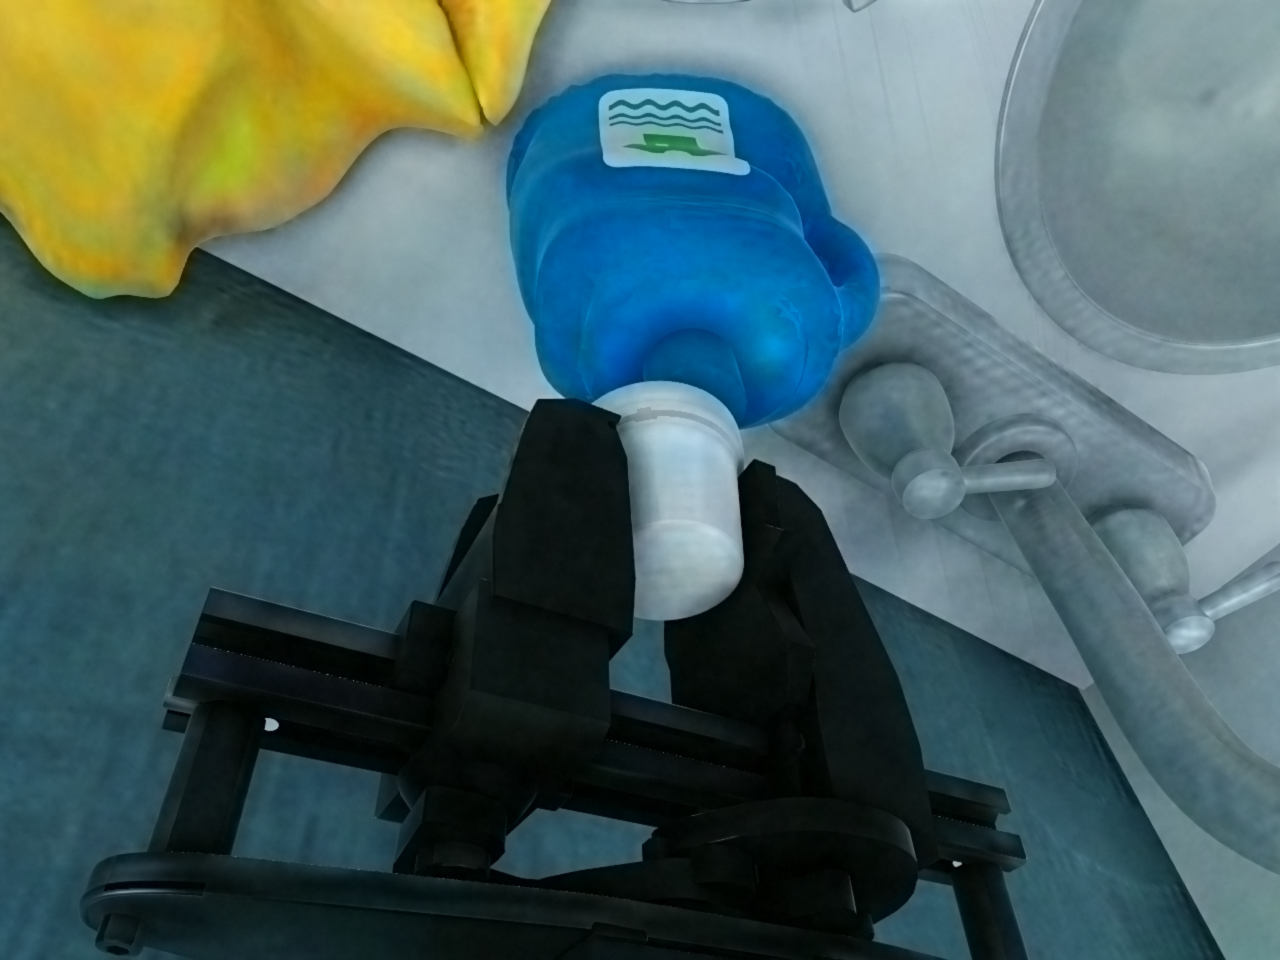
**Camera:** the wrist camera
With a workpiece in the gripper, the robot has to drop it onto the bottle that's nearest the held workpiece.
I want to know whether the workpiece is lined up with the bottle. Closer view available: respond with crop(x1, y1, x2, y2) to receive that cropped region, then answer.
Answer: crop(450, 260, 850, 660)
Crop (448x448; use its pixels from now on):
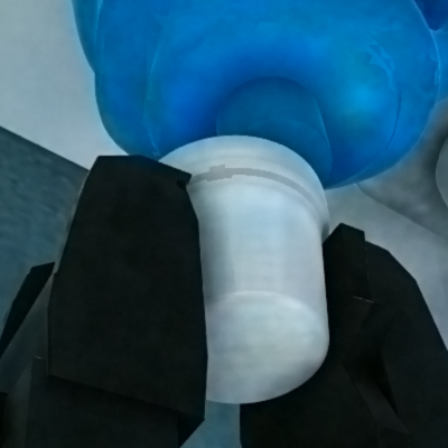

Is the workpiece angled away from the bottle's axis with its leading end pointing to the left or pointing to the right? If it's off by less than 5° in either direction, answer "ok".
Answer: ok

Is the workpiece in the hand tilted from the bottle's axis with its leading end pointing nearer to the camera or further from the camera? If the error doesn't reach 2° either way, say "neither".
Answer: nearer

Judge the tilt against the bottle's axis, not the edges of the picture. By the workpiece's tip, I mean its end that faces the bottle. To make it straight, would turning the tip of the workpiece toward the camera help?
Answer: No

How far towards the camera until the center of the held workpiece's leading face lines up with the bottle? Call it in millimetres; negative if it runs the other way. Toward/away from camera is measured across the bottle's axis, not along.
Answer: -2.7

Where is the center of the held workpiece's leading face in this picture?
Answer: (227, 210)

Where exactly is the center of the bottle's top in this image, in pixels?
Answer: (277, 167)

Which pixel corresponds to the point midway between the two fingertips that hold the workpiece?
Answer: (218, 248)

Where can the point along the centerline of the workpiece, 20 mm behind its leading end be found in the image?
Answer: (242, 327)

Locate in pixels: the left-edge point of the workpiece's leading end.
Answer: (131, 225)

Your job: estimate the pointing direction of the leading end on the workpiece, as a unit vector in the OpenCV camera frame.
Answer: [-0.08, -0.69, 0.72]

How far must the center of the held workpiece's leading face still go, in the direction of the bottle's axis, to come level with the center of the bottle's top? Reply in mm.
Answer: 12.4 mm

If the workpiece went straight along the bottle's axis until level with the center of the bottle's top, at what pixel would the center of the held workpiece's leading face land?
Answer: (221, 159)

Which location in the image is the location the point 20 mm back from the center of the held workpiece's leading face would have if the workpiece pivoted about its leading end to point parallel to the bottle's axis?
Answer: (238, 311)

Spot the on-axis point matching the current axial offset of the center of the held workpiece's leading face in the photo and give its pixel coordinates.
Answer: (287, 219)
